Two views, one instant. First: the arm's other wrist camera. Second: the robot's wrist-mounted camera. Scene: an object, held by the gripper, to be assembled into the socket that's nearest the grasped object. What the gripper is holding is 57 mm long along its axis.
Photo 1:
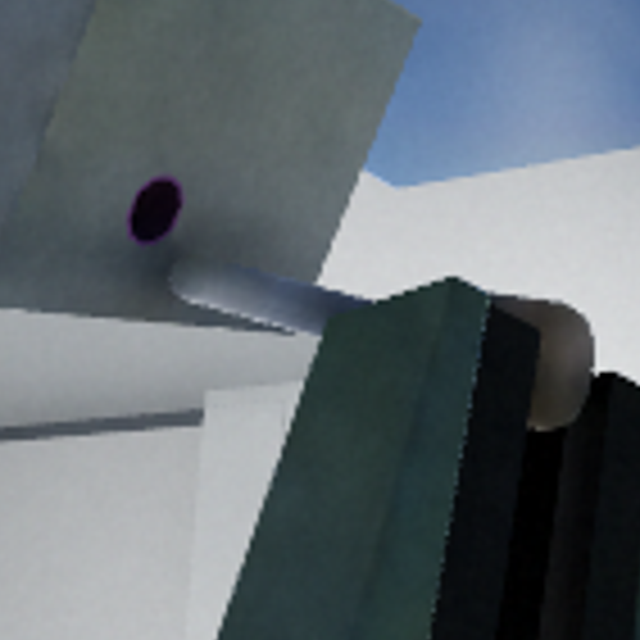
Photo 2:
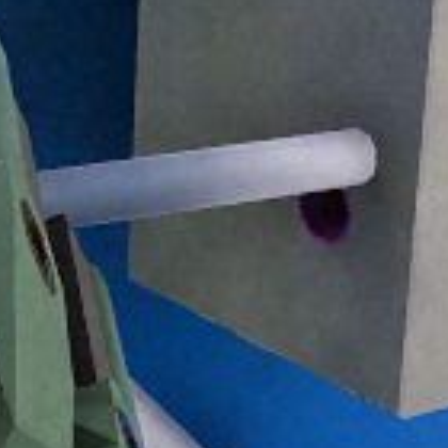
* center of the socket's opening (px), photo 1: (155, 210)
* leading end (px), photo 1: (183, 275)
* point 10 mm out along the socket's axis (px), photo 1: (215, 239)
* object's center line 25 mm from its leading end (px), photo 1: (340, 310)
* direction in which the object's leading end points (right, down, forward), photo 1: [-0.89, -0.15, 0.43]
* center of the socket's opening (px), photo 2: (323, 206)
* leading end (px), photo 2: (366, 155)
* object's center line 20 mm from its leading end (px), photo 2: (196, 176)
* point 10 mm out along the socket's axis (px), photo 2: (253, 219)
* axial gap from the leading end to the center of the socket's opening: 1 mm
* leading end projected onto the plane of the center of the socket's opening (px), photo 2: (373, 154)
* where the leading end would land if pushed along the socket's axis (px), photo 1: (177, 272)
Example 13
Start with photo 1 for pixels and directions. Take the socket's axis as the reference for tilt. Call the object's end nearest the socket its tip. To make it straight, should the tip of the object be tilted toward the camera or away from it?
The tip should be tilted 5° toward the camera.
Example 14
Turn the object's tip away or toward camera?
toward
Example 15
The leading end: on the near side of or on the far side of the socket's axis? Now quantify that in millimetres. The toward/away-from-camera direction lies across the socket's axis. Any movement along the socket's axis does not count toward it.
9 mm to the far side
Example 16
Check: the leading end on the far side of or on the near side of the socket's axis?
far side
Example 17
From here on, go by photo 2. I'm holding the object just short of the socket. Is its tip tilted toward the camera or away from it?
Toward the camera.
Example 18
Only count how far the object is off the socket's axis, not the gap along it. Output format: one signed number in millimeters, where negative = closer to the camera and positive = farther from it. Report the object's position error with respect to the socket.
-10
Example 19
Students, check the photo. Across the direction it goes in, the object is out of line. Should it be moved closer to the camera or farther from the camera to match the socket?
Farther
